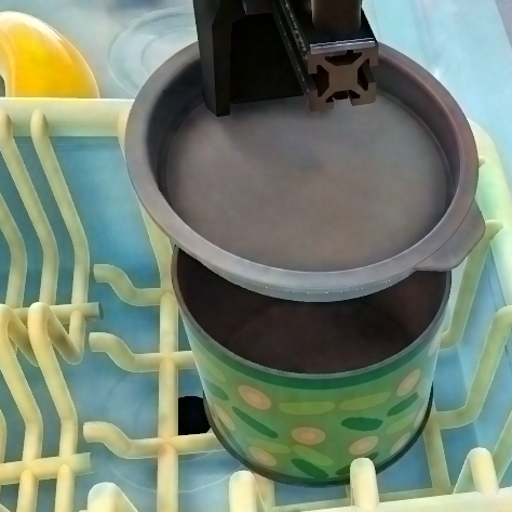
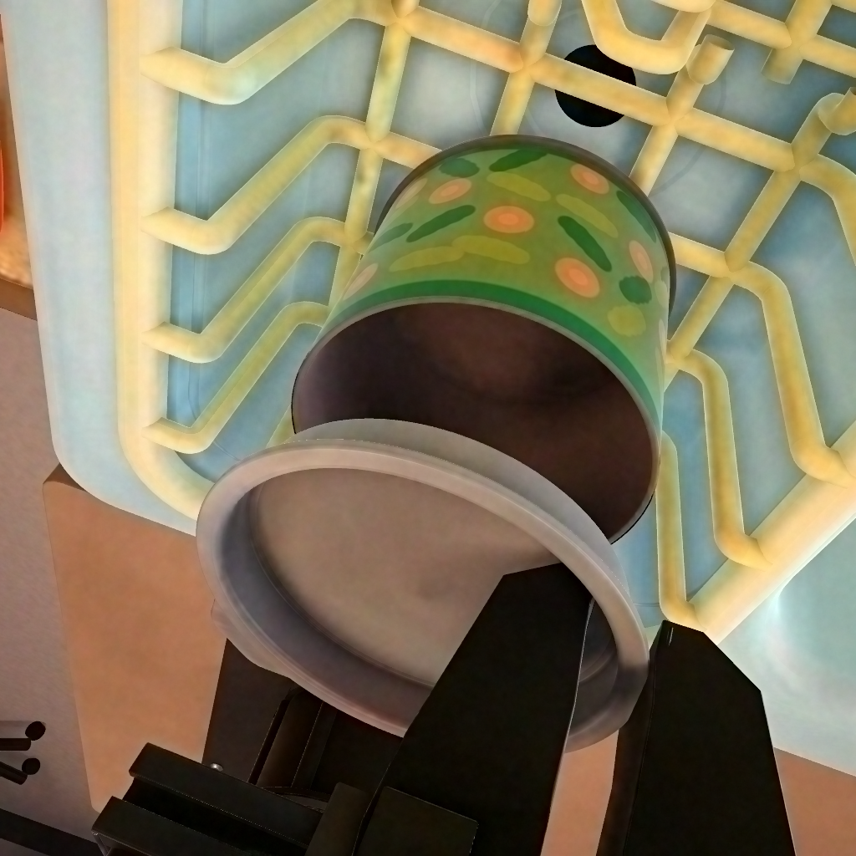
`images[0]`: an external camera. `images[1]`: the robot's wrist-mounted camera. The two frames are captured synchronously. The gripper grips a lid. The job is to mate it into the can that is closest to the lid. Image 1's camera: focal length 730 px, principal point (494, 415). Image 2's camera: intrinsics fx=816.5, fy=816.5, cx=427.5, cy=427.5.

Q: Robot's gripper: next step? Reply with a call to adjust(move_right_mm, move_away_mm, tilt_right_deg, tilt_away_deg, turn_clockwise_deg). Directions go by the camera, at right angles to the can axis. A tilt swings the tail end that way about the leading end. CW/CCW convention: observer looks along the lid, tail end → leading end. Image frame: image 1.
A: adjust(0.3, 0.3, 0, 5, 0)
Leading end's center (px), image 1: (311, 180)
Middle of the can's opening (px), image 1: (316, 264)
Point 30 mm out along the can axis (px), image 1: (312, 163)
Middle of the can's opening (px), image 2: (467, 452)
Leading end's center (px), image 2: (429, 570)
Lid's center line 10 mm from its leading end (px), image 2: (406, 624)
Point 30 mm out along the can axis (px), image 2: (424, 593)
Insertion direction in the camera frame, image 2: [0.24, -0.66, 0.71]
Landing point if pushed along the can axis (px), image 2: (466, 450)
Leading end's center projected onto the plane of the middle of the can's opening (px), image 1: (315, 265)
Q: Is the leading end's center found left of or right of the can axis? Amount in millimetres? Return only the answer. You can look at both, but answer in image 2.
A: Left, 0.3 mm
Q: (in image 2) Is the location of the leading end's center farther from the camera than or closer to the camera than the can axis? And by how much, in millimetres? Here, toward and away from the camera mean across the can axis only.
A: Closer, 0.3 mm
